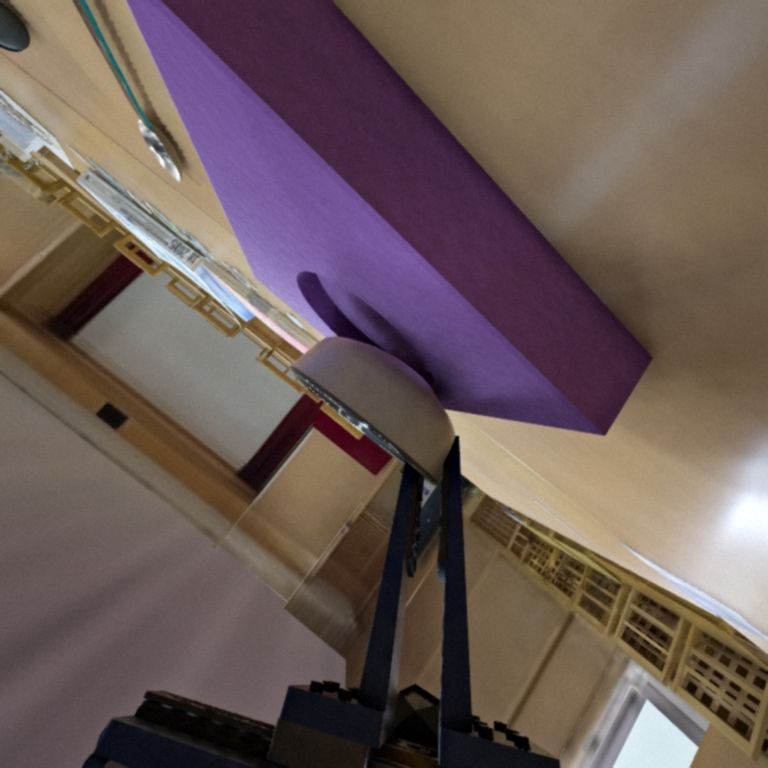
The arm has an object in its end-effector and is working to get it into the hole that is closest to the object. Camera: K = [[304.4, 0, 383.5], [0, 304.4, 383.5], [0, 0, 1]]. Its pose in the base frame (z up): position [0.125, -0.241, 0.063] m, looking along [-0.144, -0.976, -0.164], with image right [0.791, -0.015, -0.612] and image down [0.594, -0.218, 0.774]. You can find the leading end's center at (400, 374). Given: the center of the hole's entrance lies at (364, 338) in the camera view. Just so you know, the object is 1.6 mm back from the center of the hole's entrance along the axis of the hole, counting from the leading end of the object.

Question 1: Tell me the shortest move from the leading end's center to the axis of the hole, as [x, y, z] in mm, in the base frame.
[-24.0, 10.8, 0.0]
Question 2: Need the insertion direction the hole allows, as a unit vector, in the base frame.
[0.00, 0.00, -1.00]
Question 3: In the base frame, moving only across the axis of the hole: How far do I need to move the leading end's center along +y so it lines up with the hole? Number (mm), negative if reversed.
+11
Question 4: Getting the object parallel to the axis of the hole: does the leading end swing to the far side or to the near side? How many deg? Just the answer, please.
Near side, 1 degree
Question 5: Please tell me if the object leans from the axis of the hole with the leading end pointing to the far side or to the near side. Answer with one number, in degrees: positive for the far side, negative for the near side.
+1
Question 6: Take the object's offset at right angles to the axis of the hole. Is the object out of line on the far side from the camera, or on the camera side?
On the far side from the camera, 6 mm.
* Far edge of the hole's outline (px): (358, 354)
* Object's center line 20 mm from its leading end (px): (376, 404)
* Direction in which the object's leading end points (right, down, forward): [0.61, -0.77, 0.19]
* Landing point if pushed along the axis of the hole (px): (402, 372)
